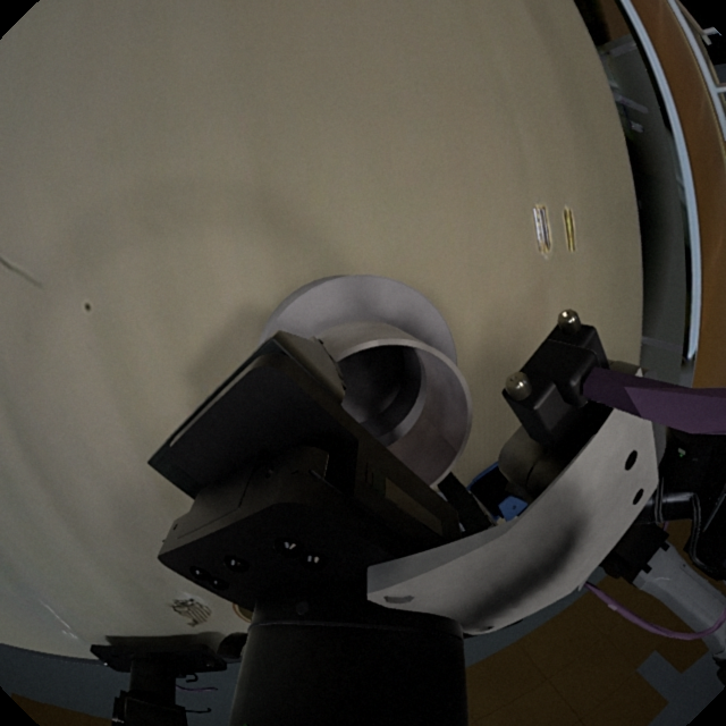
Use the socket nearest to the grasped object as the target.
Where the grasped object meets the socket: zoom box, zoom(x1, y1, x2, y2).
zoom(210, 210, 490, 490)
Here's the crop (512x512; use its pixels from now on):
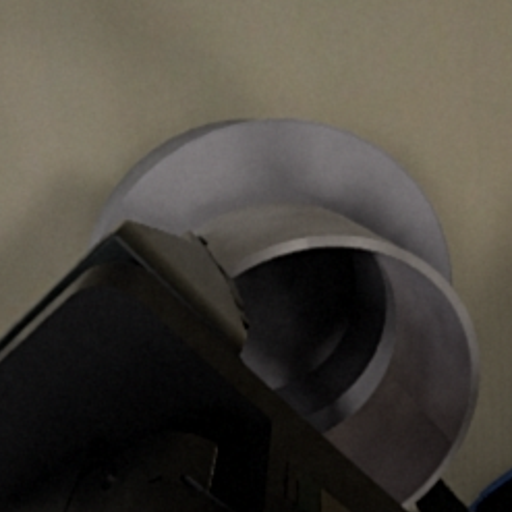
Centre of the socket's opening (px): (283, 320)
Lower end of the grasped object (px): (277, 337)
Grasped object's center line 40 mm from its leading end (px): (314, 396)
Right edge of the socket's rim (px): (386, 309)
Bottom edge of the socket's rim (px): (282, 422)
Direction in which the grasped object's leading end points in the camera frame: [-0.22, -0.26, 0.94]
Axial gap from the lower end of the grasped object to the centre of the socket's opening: 32.6 mm
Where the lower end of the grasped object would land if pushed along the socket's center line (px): (251, 305)

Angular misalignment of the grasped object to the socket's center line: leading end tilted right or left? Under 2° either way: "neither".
Right

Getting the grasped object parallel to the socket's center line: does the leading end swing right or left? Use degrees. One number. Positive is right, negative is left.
-4

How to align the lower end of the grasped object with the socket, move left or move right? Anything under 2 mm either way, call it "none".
Right

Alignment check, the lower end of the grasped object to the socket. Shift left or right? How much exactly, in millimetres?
Right, 11.6 mm

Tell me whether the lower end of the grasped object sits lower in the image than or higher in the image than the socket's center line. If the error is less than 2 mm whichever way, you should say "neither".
Higher

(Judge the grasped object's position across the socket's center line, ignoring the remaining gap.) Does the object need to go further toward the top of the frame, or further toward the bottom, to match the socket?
Further toward the bottom
